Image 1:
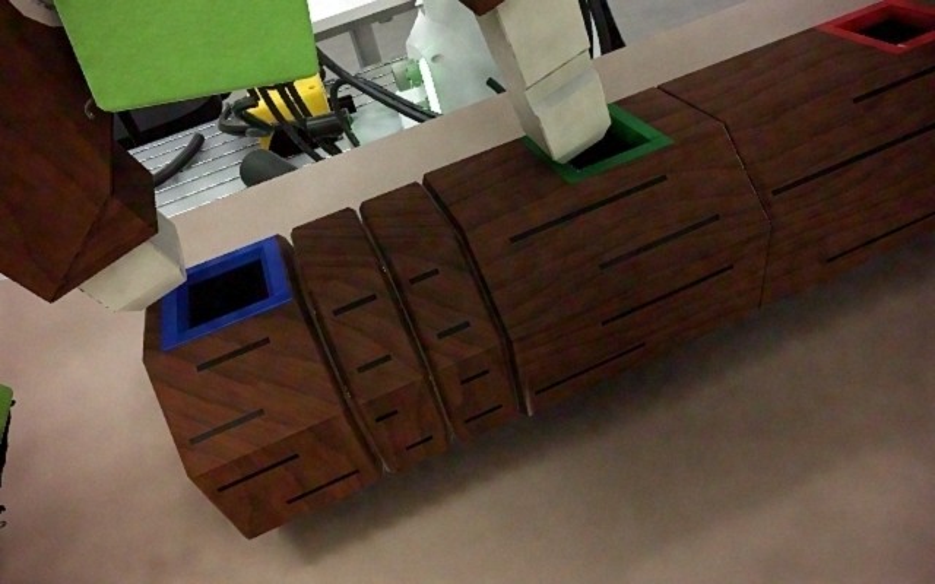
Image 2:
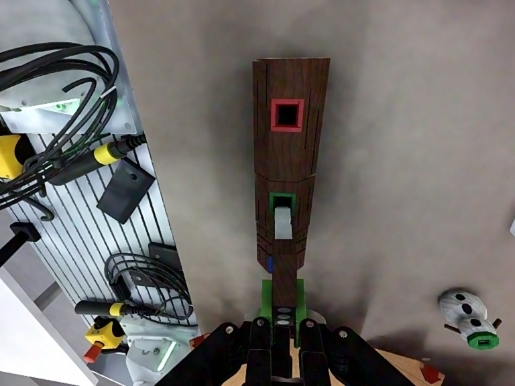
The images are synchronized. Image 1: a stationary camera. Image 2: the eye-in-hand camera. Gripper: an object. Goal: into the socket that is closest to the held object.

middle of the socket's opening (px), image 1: [592, 139]
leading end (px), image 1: [570, 141]
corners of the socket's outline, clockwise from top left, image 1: [541, 138], [605, 113], [647, 141], [577, 168]
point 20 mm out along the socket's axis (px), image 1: [585, 31]
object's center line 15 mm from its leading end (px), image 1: [547, 74]
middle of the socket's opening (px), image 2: [282, 204]
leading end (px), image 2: [282, 210]
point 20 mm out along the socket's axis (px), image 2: [280, 219]
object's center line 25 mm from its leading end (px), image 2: [283, 235]
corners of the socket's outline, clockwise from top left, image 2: [273, 196], [291, 197], [290, 212], [273, 210]
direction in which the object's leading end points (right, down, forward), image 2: [0.05, -0.71, 0.71]
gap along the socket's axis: 0.15 cm
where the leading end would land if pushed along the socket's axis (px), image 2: [282, 209]
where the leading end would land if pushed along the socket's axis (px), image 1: [571, 148]

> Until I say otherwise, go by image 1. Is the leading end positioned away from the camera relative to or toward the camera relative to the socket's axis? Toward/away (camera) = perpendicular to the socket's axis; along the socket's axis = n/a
toward

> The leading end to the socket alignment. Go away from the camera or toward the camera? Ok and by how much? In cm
0.23 cm away

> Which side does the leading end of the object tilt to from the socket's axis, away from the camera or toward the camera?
away

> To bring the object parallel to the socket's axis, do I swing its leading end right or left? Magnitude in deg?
10° left

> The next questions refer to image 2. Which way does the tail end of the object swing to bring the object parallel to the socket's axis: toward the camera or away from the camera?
toward

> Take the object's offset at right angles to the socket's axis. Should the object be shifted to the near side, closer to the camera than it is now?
Yes

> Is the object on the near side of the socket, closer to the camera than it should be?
No
